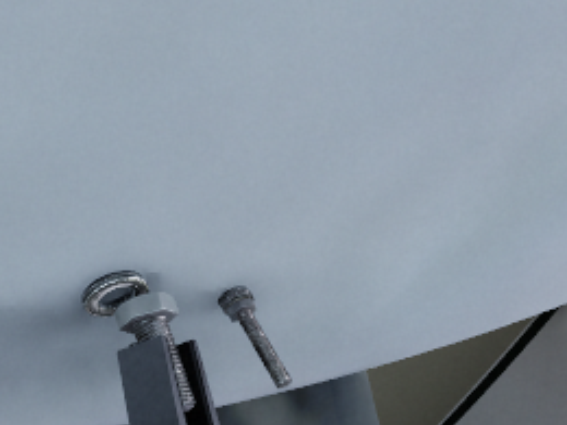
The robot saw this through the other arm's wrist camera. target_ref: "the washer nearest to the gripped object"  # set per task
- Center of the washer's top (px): [117, 298]
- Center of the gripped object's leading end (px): [143, 303]
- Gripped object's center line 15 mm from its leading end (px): [150, 327]
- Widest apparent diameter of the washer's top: 68 px
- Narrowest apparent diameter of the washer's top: 33 px
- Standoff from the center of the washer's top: 4 mm
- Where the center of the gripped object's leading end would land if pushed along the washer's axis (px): [140, 298]
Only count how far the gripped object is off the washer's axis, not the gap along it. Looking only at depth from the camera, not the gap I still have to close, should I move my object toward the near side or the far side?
Toward the near side.
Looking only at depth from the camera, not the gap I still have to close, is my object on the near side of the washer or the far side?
It's on the far side.
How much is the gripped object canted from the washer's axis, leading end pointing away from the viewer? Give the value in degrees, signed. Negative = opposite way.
-9
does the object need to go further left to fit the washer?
yes
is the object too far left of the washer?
no
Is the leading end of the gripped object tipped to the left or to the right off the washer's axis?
Right
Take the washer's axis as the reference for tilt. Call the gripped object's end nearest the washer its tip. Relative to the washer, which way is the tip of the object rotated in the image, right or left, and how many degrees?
Right, 7 degrees
